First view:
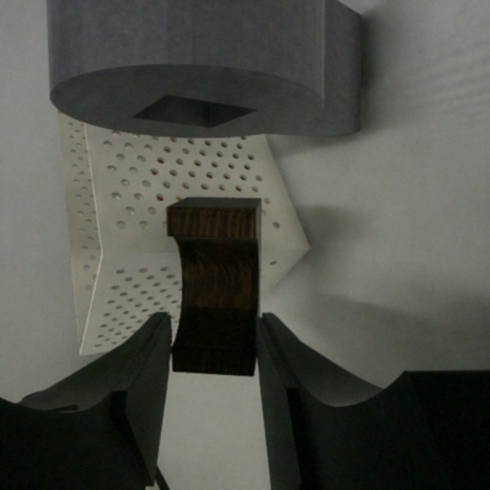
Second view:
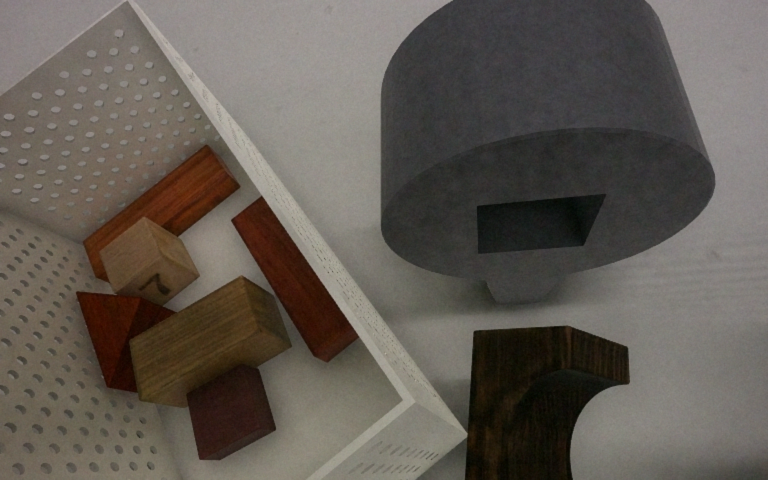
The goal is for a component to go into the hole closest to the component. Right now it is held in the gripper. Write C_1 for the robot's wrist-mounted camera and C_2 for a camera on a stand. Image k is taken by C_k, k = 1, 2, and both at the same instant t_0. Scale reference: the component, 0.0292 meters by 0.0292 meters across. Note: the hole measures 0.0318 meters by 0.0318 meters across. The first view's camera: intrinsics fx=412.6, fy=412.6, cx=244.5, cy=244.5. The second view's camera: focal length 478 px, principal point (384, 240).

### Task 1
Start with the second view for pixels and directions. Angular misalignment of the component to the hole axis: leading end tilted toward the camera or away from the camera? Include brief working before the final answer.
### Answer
If it were straight, the component would be seen about 77° from end-on
It's seen about 81° from end-on
Its rear end leans 81 - 77 = 4° away from the camera, so its leading end points toward the camera
=> toward
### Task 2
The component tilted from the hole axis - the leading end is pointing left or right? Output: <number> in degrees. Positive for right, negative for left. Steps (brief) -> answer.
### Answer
Leading end at (549, 337)
30 mm back along its center line: (548, 457)
If it were straight, that would be at (567, 458)
The difference has a component of 19.0 px left
At about 4.22 px/mm, that's 19.0 / 4.22 = 4.5 mm
Its rear end leans asin(4.5 / 30) = 9° that way, so its leading end points right
=> 9
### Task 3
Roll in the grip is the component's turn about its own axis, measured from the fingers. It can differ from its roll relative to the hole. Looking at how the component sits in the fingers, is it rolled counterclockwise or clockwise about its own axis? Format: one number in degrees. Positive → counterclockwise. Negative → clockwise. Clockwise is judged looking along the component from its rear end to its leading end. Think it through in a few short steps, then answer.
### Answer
Across its leading end, its midline runs from (505, 339) to (601, 336)
Square in the fingers, that would run from (500, 337) to (605, 337)
So it's rolled about 9° counterclockwise
=> 9
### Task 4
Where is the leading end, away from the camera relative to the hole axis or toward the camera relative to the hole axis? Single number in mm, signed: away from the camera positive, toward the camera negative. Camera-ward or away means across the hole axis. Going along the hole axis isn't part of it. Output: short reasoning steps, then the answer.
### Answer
The second view: leading end at (549, 337), hole at (534, 227)
The first view: leading end at (217, 201), hole at (192, 113)
Let g be the gap along the axis, d the offset away from the second view's camera, and s the offset to the right in the second view
s ≈ -0.6 mm
In the second view it looks 30.4 mm out along the axis: 0.9 g + 0.43 d = 30.4
In the first view it looks 8.4 mm across the axis (right is positive): 0.95 d + 0.31 s = 8.4
Solving: g = 29.5 mm, d = 9.0 mm
=> 9.0
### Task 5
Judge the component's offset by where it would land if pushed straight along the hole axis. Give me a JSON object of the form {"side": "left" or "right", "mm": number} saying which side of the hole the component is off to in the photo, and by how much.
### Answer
{"side": "left", "mm": 0.6}
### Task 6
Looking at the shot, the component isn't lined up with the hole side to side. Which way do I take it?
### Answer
Right
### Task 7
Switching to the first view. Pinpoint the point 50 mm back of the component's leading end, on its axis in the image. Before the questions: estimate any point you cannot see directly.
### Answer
(219, 333)
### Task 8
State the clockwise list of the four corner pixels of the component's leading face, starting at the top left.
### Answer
(165, 206), (187, 196), (262, 197), (256, 208)
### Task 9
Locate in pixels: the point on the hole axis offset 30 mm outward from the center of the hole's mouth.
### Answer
(193, 203)
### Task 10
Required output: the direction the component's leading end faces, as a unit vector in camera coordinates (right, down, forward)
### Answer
[0.01, -0.97, -0.23]
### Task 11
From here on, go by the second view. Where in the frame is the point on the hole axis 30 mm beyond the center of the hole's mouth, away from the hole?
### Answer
(550, 332)
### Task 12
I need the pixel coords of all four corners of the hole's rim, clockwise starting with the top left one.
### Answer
(476, 205), (607, 193), (583, 245), (478, 254)
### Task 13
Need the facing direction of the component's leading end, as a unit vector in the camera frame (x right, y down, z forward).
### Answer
[0.12, -0.94, 0.33]
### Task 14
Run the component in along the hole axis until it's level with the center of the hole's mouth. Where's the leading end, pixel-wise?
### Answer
(534, 240)
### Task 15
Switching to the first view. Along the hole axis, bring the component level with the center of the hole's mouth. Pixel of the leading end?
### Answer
(217, 116)
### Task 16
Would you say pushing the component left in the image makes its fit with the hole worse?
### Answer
No
